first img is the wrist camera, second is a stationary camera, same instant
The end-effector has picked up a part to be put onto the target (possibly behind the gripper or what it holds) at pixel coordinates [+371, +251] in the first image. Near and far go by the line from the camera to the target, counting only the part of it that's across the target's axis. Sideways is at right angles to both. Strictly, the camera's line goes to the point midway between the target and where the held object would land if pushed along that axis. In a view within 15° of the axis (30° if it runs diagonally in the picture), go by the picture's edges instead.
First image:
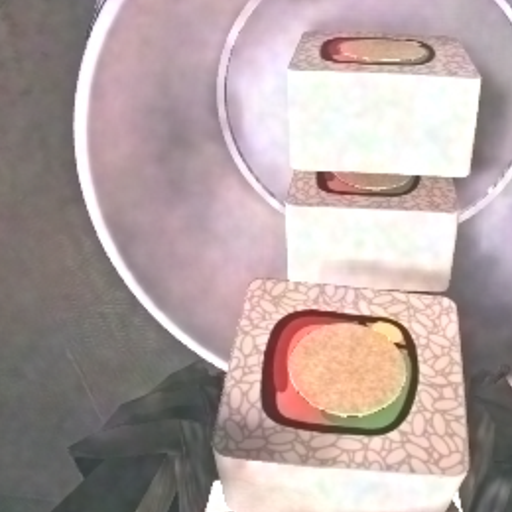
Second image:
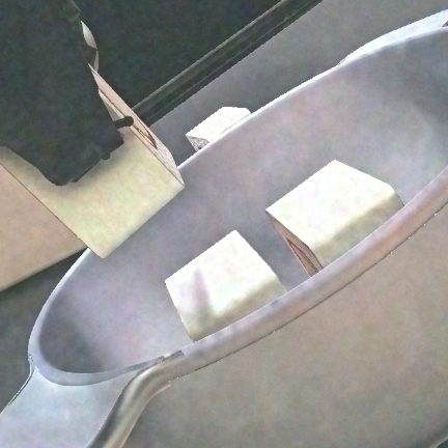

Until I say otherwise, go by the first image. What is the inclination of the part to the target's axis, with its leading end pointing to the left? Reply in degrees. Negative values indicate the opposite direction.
-1
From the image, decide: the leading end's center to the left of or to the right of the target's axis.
left
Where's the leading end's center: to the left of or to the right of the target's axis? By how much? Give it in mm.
left, 4 mm
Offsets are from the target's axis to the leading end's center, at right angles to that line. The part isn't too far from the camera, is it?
No, it isn't.
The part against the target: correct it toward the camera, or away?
away
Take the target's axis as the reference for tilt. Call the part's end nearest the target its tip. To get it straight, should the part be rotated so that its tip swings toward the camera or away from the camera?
Away from the camera
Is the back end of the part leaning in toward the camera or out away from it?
away
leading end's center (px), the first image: (355, 232)
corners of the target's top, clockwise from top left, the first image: (288, 206), (458, 212), (447, 293), (292, 287)
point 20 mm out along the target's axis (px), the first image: (370, 310)
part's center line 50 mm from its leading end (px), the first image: (337, 454)
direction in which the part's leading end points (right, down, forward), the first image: [0.07, -0.67, 0.74]
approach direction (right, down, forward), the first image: [0.06, -0.57, 0.82]
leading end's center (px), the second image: (226, 225)
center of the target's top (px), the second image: (212, 275)
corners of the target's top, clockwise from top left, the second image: (161, 280), (234, 228), (274, 269), (186, 334)
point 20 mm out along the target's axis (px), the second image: (158, 203)
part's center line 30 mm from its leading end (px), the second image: (129, 121)
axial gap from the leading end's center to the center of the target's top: 6 mm
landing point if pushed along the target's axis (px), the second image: (241, 247)
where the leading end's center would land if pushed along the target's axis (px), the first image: (356, 216)
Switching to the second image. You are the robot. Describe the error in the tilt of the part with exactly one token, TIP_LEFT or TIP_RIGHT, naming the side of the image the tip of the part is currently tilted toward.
TIP_RIGHT
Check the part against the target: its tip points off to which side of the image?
Right
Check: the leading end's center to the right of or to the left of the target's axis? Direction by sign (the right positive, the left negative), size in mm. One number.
9
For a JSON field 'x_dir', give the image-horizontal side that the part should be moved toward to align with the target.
left
